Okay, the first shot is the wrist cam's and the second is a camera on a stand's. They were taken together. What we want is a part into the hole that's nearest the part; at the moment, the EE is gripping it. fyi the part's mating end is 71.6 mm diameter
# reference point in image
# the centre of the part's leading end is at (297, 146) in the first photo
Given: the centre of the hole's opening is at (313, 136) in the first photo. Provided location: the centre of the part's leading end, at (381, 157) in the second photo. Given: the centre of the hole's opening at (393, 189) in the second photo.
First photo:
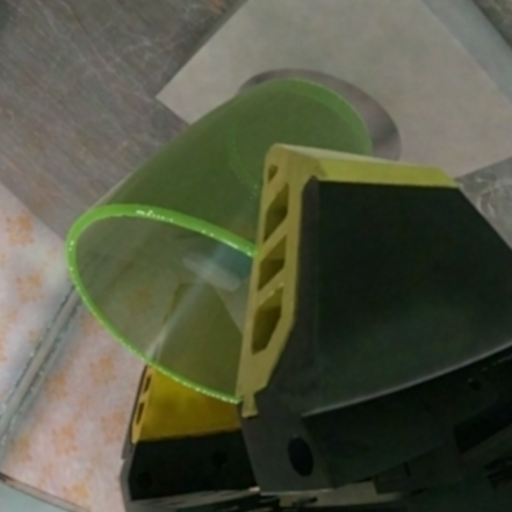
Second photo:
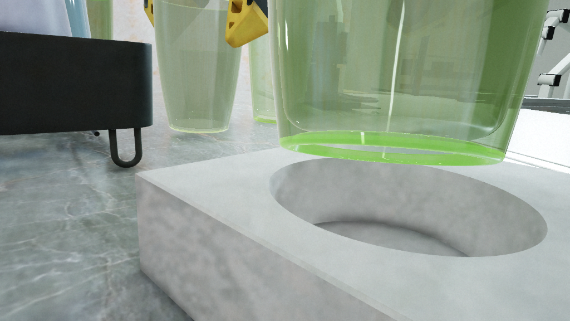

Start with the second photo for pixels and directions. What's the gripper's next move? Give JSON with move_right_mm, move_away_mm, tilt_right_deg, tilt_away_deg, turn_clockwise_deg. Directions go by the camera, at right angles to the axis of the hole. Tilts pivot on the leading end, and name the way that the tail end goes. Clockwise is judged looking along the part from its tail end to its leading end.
{"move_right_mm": 4.6, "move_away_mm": -1.4, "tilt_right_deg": 4, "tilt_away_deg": -17, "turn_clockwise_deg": 0}
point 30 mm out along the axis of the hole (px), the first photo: (290, 194)
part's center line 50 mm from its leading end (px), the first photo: (252, 229)
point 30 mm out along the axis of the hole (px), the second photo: (409, 86)
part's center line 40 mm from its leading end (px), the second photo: (391, 24)
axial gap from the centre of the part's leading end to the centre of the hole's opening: 9.1 mm
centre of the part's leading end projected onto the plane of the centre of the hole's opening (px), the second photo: (377, 186)
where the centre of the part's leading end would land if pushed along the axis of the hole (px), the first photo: (304, 130)
